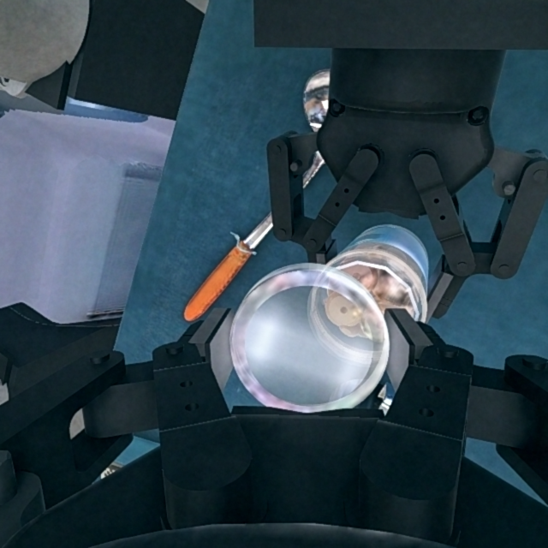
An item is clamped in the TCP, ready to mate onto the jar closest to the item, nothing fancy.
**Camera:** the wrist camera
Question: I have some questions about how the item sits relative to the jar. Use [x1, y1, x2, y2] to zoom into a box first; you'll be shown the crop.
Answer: [230, 110, 540, 420]
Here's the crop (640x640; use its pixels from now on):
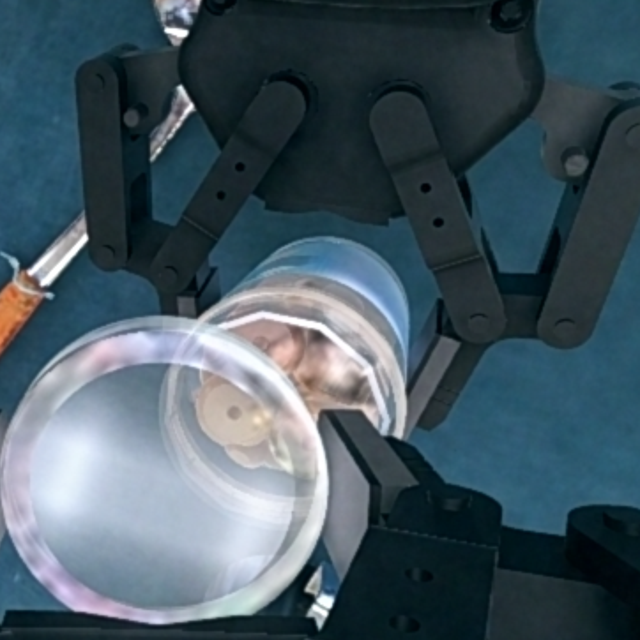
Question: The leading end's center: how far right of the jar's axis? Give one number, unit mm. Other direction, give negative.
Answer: -12.9
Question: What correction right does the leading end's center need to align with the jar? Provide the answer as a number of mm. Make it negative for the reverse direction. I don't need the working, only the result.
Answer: 12.9
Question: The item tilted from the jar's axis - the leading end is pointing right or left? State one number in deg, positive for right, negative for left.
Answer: -15
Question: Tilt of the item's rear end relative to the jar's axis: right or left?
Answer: Right
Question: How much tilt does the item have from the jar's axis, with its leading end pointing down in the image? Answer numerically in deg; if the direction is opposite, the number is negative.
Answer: 2
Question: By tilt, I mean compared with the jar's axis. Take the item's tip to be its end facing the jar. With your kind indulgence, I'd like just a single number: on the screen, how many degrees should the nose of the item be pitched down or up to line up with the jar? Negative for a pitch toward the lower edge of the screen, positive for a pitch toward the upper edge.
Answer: +2°
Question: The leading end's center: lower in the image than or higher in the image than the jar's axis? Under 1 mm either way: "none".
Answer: Higher
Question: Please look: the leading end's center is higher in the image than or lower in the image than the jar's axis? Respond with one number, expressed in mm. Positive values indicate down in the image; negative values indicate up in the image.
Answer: -3.4
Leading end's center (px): (160, 467)
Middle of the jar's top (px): (268, 421)
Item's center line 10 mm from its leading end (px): (159, 487)
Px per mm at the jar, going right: 4.6
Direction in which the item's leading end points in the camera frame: [0.10, -0.20, 0.97]
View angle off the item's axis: 20°
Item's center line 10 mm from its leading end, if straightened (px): (144, 488)
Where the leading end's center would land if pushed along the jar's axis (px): (211, 400)
